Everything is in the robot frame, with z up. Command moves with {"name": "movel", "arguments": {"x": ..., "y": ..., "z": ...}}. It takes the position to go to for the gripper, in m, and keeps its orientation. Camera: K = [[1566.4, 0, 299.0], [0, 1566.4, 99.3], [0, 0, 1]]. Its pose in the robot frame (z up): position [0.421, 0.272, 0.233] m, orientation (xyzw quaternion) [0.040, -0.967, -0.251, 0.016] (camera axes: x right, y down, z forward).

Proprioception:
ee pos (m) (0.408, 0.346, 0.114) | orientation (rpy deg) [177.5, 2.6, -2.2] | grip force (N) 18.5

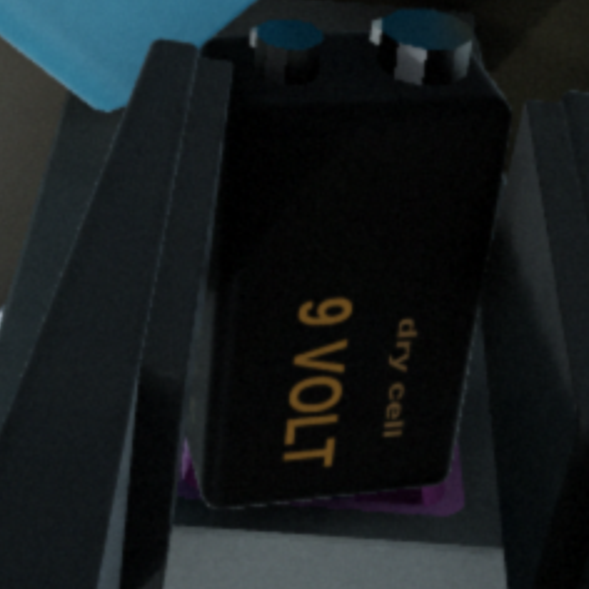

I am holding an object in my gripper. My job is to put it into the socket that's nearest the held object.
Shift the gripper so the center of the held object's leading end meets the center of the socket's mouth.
{"name": "movel", "arguments": {"x": 0.408, "y": 0.347, "z": 0.112}}
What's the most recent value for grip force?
18.5 N
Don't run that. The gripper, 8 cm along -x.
{"name": "movel", "arguments": {"x": 0.328, "y": 0.346, "z": 0.114}}
